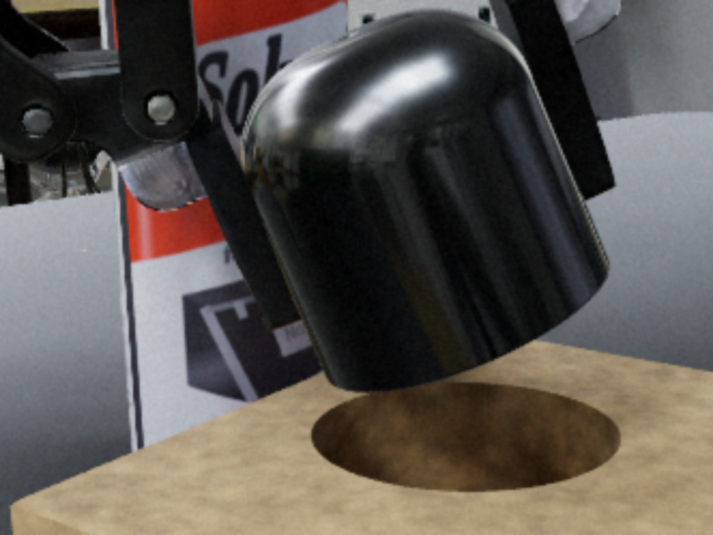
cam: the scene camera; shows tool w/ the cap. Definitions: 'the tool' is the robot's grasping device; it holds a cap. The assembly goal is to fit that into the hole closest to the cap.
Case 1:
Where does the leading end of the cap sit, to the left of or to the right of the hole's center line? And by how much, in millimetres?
0.0 mm
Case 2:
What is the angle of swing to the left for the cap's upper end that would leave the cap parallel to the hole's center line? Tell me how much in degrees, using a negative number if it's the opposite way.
-22
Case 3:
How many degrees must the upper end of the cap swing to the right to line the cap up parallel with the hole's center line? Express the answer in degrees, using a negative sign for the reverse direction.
22
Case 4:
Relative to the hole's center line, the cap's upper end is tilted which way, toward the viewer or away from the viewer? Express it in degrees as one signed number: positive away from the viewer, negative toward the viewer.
-4
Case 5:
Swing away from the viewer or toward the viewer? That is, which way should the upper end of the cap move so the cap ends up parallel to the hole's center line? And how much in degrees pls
away, 4 degrees
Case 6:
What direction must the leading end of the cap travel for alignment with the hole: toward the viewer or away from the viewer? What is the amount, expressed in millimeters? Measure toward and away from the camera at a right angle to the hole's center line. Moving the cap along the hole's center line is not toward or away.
away, 0.5 mm
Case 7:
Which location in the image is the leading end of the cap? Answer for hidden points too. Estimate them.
(464, 316)
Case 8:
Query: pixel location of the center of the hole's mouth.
(463, 431)
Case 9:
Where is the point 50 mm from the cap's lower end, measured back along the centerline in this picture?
(351, 50)
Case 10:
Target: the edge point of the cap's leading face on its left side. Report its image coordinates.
(326, 367)
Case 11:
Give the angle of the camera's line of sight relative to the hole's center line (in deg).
69 degrees
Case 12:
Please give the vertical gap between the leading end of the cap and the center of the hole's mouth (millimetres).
21.7 mm
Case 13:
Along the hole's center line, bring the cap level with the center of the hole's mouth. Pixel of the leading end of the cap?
(464, 432)
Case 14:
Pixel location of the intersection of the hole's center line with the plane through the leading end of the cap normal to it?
(464, 315)
